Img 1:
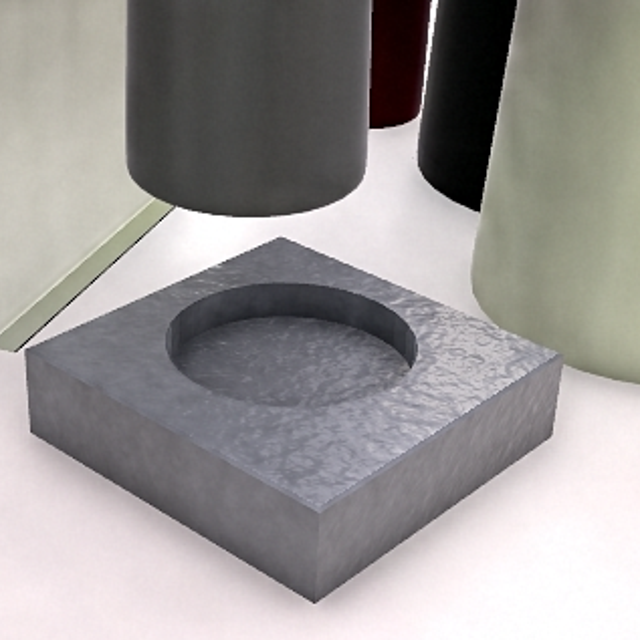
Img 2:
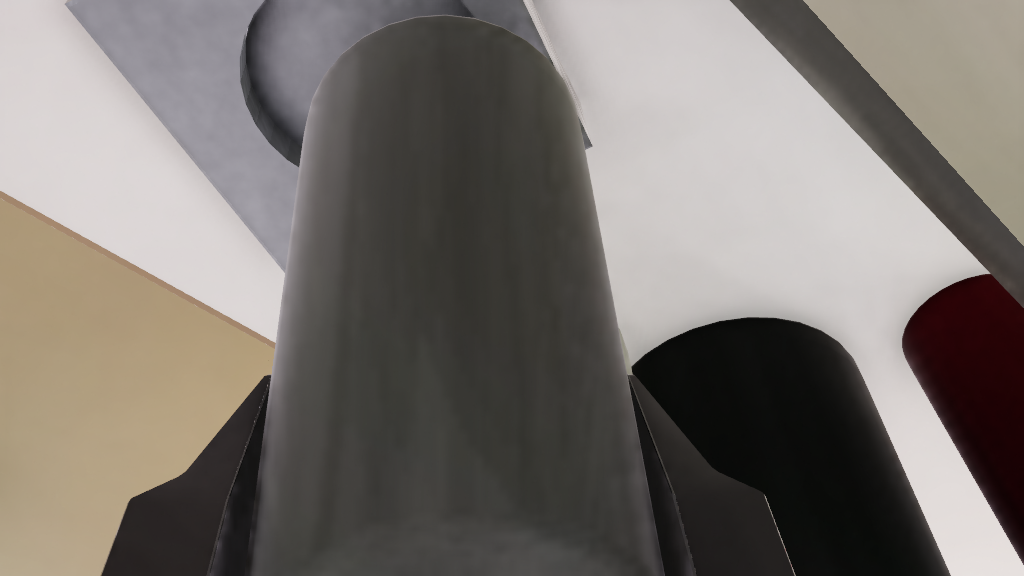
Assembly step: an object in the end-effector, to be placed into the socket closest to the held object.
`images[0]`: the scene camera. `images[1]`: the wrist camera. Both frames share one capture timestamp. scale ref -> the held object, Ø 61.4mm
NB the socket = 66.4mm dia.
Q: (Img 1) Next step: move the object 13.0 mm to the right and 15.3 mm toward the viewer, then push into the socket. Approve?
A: Yes. It's already straight, so go ahead.
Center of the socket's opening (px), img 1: (291, 340)
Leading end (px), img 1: (246, 169)
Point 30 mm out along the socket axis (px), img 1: (295, 237)
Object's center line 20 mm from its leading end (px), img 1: (248, 96)
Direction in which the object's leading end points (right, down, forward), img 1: [-0.03, 0.86, 0.51]
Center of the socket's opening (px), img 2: (369, 83)
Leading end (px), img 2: (444, 141)
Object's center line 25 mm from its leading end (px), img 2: (446, 202)
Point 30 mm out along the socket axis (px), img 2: (364, 141)
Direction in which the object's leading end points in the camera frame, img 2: [-0.07, -0.63, 0.78]
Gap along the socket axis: 41.6 mm
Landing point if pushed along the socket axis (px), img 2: (440, 60)
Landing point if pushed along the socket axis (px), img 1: (243, 311)
